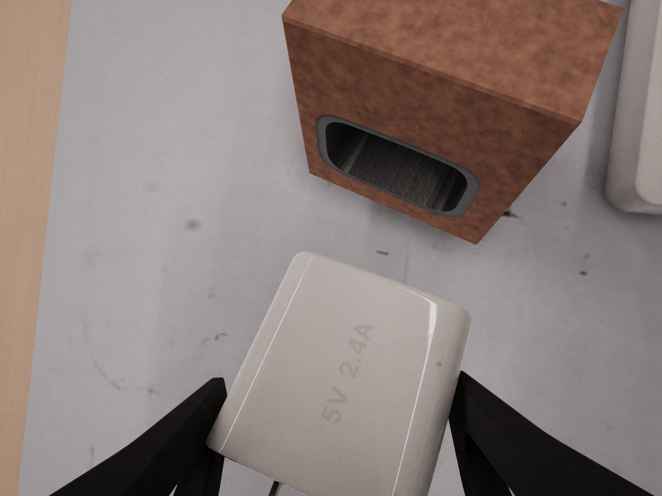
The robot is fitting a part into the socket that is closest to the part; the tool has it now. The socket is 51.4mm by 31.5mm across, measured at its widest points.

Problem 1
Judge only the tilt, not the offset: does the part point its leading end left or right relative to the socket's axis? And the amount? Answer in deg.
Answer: 5° left

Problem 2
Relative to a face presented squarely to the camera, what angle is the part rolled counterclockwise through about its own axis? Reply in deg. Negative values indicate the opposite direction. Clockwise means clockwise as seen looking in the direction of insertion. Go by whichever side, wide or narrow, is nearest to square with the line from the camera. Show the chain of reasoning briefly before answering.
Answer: Across its leading end, its midline runs from (298, 263) to (466, 323)
Square to the camera, that would run from (298, 262) to (465, 324)
So it's rolled about 2° counterclockwise
=> 2

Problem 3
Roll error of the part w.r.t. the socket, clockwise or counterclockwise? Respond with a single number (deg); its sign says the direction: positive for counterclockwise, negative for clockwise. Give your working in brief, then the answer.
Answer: Across its leading end, its midline runs from (298, 263) to (466, 323)
Matched to the socket, that would run from (298, 262) to (465, 324)
So it's rolled about 2° counterclockwise
=> 2

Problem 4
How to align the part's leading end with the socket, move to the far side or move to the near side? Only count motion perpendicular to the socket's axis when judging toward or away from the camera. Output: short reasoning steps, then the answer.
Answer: Leading end at (379, 292), socket at (391, 169)
Gap along the axis ≈ 46.0 mm
Pushed straight in, it lands at (442, 160)
Its miss has a component of 29.9 px to the near side
Scale that way ≈ 1.67 px/mm
Offset = 29.9 / 1.67 = 17.9 mm
=> Far side

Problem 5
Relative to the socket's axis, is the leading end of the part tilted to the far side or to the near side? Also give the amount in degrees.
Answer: 6° to the far side
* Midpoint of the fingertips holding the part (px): (337, 392)
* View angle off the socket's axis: 60°
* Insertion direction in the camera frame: [0.45, -0.84, 0.29]
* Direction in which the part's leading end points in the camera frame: [0.37, -0.84, 0.40]
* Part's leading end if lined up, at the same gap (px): (332, 284)
